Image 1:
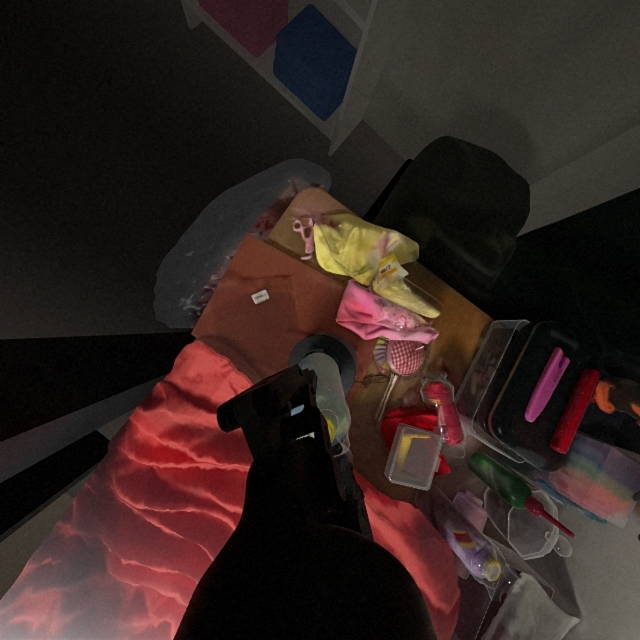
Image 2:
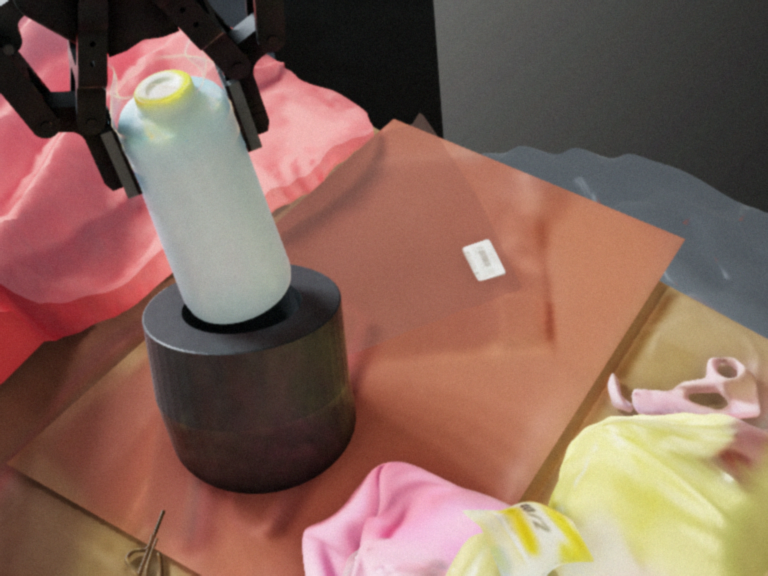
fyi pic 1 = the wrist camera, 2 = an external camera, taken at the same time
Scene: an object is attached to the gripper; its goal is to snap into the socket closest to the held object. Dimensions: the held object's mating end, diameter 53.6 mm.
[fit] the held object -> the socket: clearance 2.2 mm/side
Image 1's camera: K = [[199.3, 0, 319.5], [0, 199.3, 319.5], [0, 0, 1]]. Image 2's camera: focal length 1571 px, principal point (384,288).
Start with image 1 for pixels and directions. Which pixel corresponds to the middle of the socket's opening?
(320,369)
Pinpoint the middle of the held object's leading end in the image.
(318,371)
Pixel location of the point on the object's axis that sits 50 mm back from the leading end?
(318,389)
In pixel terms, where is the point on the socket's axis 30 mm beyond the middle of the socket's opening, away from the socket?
(313,376)
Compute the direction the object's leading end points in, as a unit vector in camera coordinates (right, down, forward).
[-0.01, -0.13, 0.99]
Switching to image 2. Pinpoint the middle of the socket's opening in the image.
(241,305)
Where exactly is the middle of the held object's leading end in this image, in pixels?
(239,288)
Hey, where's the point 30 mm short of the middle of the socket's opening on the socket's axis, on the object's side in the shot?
(233,249)
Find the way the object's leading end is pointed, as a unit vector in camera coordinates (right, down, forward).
[0.22, 0.73, 0.65]
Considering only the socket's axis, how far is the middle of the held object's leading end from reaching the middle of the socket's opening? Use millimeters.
8.9 mm
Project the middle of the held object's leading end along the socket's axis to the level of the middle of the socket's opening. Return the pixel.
(241,305)
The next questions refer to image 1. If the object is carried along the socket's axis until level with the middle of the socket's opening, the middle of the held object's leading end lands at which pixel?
(320,369)
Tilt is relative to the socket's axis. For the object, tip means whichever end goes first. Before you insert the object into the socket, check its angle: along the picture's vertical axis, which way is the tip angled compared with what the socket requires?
Up
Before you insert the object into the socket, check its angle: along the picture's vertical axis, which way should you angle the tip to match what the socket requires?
Down
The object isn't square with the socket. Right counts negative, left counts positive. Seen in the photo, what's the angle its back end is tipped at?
-16°
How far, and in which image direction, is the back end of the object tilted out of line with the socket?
16° to the right
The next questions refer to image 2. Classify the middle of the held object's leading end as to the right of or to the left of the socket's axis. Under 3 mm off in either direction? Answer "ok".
ok
